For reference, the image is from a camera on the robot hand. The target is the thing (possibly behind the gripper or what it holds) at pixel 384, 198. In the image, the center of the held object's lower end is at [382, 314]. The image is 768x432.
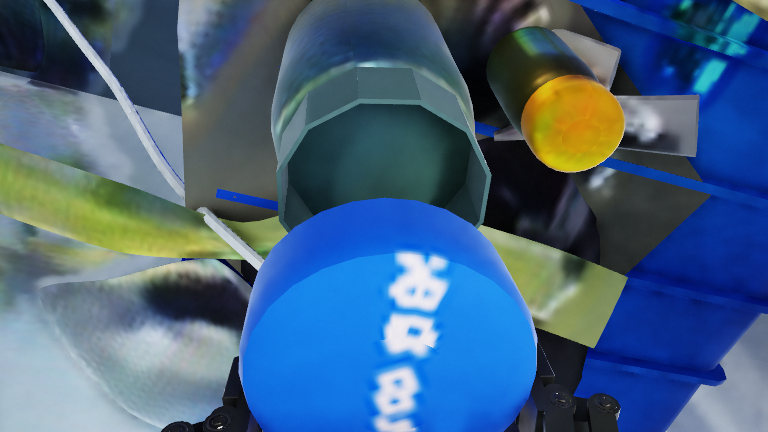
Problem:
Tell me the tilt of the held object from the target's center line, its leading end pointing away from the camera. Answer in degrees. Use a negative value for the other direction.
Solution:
7

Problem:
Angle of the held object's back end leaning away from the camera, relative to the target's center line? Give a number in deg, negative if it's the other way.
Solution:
-7

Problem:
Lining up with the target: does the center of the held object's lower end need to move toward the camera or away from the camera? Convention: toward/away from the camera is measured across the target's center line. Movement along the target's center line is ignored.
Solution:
Toward

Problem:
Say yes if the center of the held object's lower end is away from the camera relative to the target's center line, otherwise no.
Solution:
Yes

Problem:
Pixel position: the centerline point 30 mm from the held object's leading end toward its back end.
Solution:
[390, 389]

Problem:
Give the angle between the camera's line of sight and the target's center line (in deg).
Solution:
32°

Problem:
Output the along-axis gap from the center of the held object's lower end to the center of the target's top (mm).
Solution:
32.1 mm

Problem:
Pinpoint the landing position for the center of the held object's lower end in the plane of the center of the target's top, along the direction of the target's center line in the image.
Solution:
[376, 246]

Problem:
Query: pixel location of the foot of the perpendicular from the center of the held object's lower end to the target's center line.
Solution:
[392, 262]

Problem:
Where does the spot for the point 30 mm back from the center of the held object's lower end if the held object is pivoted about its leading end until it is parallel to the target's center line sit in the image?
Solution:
[390, 400]

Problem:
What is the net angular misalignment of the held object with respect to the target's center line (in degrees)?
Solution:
7°
